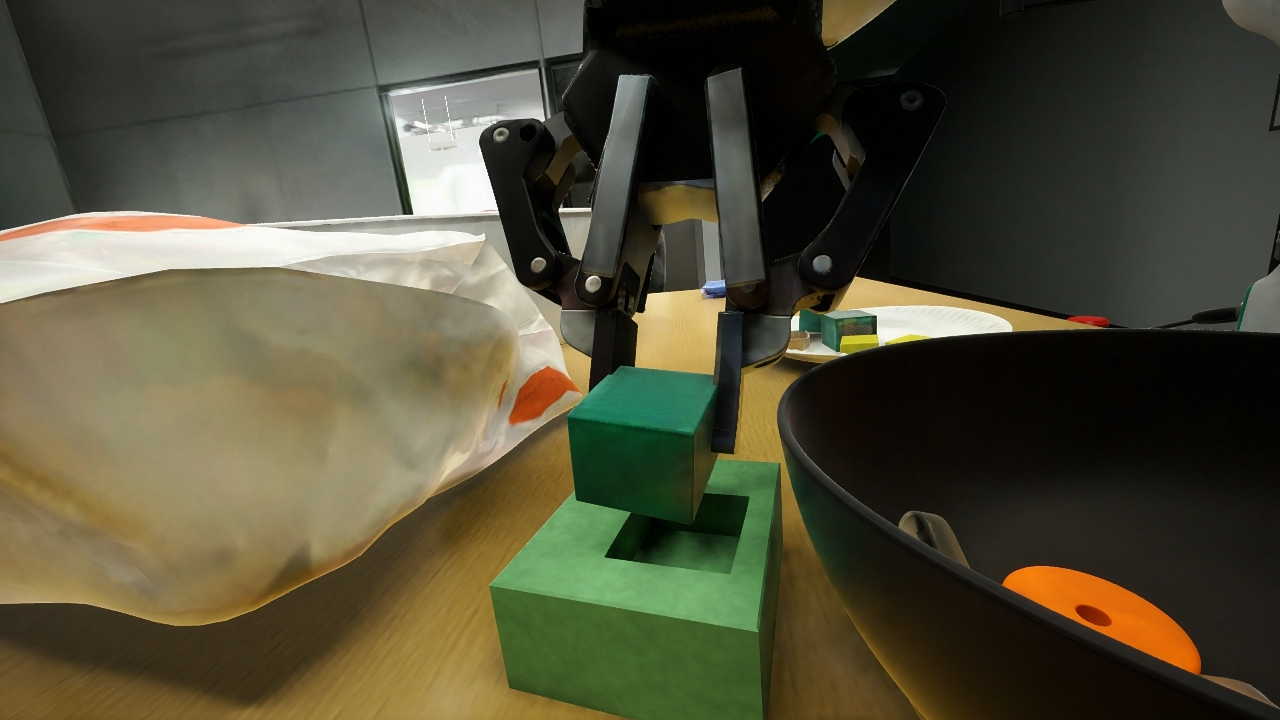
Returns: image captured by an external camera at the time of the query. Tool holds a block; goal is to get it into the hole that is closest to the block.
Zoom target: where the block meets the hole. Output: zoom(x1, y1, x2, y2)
zoom(430, 240, 820, 630)
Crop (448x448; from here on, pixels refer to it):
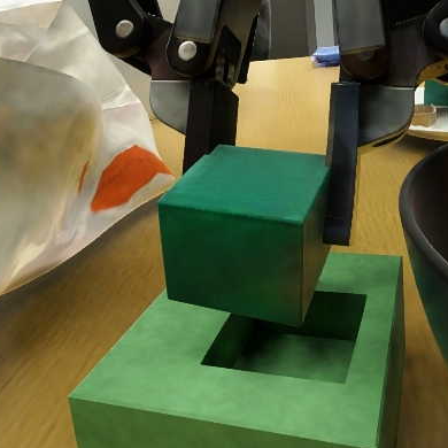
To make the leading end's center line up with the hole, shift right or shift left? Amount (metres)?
right, 0.0069 m
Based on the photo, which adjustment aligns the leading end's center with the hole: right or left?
right
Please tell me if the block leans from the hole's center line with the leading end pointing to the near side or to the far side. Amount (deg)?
far side, 7°
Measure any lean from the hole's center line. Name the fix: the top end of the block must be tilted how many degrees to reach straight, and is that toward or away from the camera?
7 degrees away from the camera
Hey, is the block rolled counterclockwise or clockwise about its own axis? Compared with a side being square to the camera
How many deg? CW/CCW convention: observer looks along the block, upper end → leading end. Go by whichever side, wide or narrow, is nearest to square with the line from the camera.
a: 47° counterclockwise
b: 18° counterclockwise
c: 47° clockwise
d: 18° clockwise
d
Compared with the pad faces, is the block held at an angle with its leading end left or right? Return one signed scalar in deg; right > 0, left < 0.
-2
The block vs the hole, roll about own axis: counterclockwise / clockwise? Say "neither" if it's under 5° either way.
neither
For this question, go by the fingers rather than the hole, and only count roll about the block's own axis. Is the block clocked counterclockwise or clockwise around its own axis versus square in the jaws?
clockwise
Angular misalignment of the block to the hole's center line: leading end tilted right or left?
left
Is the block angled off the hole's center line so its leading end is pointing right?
no
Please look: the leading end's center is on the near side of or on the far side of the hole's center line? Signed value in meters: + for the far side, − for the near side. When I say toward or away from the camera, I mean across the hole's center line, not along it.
-0.0016
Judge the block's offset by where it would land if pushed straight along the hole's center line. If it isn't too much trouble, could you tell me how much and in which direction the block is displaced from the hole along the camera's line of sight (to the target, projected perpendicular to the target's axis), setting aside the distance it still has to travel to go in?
1.6 mm toward the camera
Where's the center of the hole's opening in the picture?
(289, 326)
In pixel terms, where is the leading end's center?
(255, 269)
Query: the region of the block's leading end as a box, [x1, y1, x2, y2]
[165, 225, 333, 329]
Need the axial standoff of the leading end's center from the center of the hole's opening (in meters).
0.0170 m
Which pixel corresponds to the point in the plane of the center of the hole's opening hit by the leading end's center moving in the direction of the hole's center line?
(262, 332)
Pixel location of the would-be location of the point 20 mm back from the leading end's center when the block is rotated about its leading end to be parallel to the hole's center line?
(247, 189)
